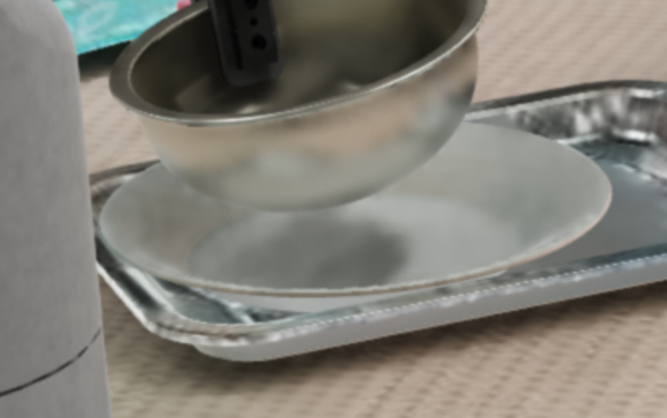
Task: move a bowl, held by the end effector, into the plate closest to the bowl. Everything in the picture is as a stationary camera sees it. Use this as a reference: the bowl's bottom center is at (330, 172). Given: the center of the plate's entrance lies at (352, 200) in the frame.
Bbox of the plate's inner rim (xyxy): [113, 121, 598, 287]
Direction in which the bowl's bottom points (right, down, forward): [0.22, 0.89, 0.41]
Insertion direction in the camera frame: [0.07, 0.94, 0.34]
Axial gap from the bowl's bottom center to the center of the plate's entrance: 10 mm
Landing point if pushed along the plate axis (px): (332, 199)
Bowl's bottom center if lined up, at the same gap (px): (350, 172)

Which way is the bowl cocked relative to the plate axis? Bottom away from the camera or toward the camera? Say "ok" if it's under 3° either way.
Away

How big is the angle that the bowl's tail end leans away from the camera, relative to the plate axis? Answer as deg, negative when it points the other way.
-4

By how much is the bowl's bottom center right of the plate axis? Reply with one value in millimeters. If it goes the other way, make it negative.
-7

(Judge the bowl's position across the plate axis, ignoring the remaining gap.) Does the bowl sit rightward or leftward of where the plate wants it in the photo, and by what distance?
Leftward, 7 mm

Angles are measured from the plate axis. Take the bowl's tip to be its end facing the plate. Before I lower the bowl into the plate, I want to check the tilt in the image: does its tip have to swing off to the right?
No

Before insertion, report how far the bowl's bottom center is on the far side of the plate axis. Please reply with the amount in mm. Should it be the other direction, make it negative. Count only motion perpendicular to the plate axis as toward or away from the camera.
+2
